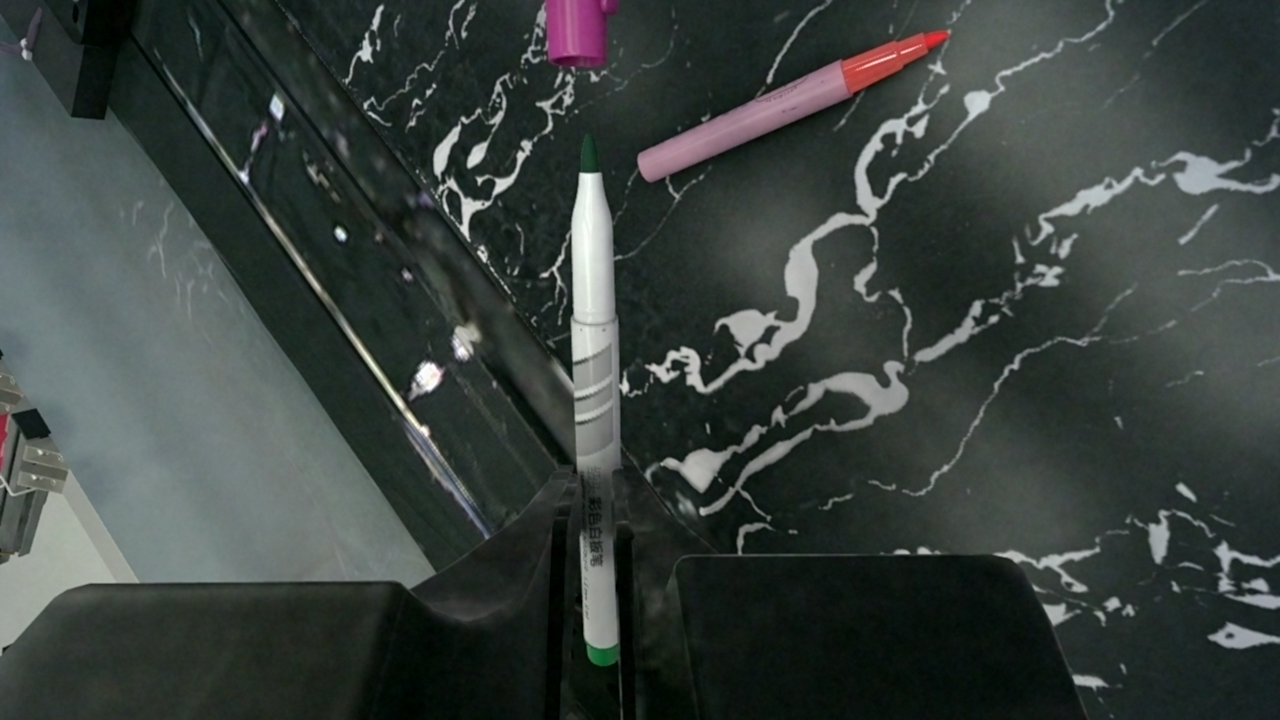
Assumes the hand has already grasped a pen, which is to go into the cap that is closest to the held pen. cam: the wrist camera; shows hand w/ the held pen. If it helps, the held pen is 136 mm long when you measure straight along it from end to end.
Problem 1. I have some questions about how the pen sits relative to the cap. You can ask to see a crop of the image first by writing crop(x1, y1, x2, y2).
crop(450, 0, 770, 320)
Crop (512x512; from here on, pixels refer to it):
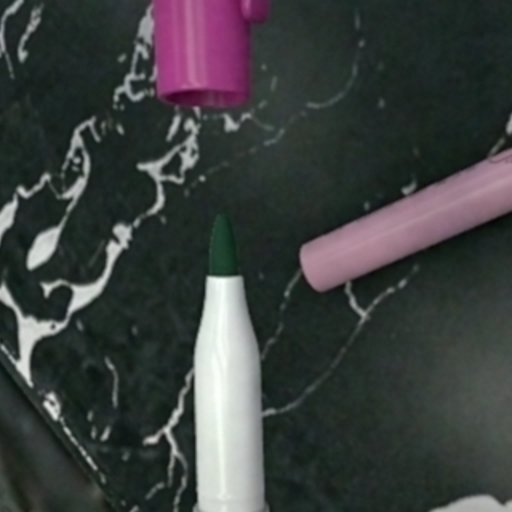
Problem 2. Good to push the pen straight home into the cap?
Not yet. Tilt the pen's tail end 8.8° nearer to the camera, pivoting on its leading end. Move the pen 4.1 mm further from the camera. Then guide it straight in.
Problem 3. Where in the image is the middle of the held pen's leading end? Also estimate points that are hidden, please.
(223, 214)
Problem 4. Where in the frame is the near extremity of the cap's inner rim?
(204, 90)
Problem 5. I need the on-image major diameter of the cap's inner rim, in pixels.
80
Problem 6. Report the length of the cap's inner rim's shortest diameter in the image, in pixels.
16
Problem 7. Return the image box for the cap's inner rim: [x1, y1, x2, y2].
[164, 90, 244, 106]
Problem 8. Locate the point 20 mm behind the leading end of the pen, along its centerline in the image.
(227, 385)
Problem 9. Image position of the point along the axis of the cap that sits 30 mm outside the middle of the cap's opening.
(213, 363)
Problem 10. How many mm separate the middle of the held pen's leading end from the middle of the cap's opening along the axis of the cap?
12.9 mm
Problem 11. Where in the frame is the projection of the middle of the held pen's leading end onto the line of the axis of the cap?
(208, 217)
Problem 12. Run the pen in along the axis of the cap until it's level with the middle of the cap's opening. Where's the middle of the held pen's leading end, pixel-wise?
(219, 91)
